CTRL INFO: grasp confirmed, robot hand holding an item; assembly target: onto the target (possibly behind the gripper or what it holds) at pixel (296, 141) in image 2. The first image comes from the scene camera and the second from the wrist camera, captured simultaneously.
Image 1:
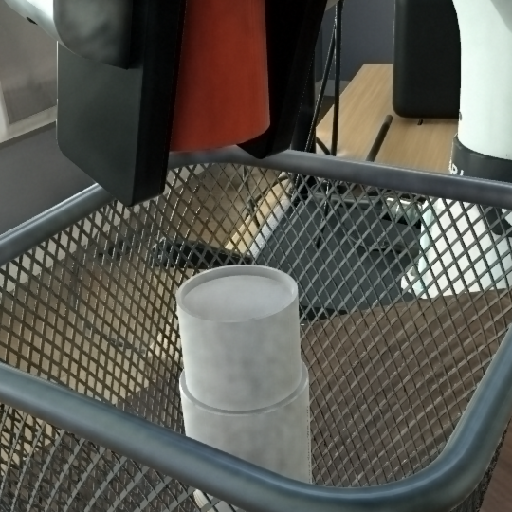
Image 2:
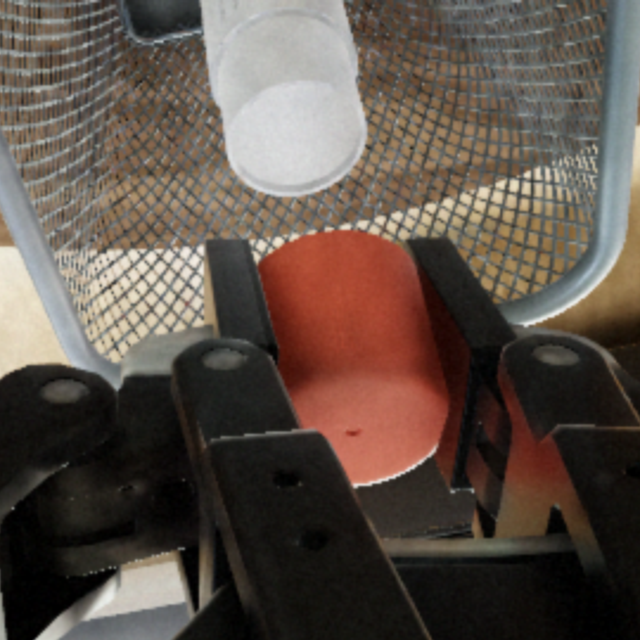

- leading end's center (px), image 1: x=192, y=129
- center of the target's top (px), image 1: x=236, y=291
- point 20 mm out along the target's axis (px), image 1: x=228, y=191
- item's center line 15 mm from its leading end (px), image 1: x=184, y=38
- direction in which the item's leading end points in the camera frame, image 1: [0.07, 0.88, 0.47]
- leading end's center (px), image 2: x=329, y=297
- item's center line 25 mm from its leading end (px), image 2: x=352, y=426
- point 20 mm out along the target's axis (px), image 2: x=311, y=220
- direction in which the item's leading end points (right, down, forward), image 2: [-0.02, -0.74, 0.67]
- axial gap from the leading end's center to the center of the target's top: 30.7 mm
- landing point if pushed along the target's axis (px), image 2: x=304, y=170
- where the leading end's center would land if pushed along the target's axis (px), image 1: x=208, y=286

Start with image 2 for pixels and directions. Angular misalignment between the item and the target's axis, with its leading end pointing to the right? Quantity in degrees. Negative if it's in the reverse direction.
0.8

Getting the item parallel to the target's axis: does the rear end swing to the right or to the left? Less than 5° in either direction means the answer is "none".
none

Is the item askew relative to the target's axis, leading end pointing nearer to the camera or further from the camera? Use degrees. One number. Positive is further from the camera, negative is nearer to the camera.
0.6

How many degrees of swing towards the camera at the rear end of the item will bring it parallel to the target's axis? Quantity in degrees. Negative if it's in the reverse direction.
-0.6

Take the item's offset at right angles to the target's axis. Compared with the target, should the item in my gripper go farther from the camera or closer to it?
It should go closer to the camera.

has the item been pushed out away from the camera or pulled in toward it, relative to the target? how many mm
pushed out away from the camera, 6.2 mm
